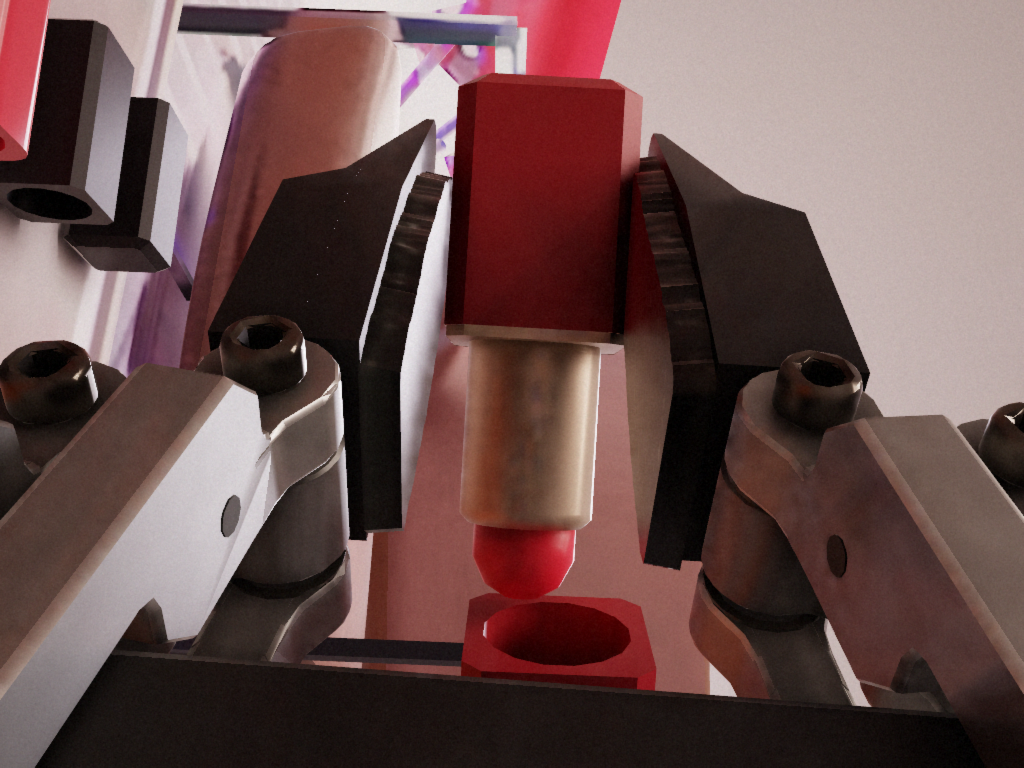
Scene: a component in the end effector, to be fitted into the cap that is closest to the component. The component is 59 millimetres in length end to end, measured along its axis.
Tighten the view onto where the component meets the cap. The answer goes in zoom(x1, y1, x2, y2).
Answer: zoom(330, 210, 870, 750)
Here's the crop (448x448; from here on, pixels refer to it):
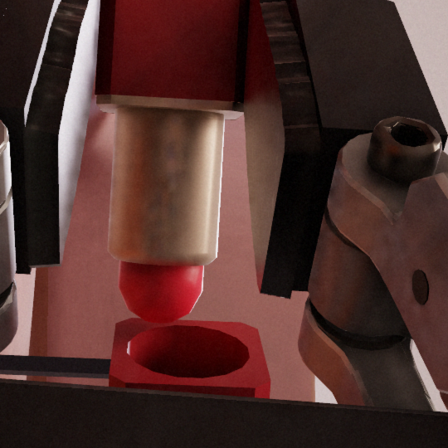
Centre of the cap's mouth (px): [188, 350]
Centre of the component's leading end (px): [158, 320]
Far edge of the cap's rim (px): [188, 325]
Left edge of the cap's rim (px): [126, 346]
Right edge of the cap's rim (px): [250, 353]
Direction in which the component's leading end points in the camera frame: [-0.06, 1.00, -0.03]
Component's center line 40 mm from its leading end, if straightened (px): [170, 36]
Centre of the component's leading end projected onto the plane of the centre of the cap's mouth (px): [157, 333]
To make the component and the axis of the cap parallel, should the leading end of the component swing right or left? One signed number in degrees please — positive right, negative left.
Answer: 1
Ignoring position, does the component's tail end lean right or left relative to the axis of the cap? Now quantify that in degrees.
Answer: Right, 1°
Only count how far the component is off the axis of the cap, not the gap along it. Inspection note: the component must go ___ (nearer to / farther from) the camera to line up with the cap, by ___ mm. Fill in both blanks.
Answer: Nearer to, 4.9 mm
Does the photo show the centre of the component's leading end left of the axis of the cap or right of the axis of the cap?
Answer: Left
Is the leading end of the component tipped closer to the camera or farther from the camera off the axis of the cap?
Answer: Closer
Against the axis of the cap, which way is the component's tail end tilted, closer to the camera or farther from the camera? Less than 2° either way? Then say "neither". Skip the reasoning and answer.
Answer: Farther
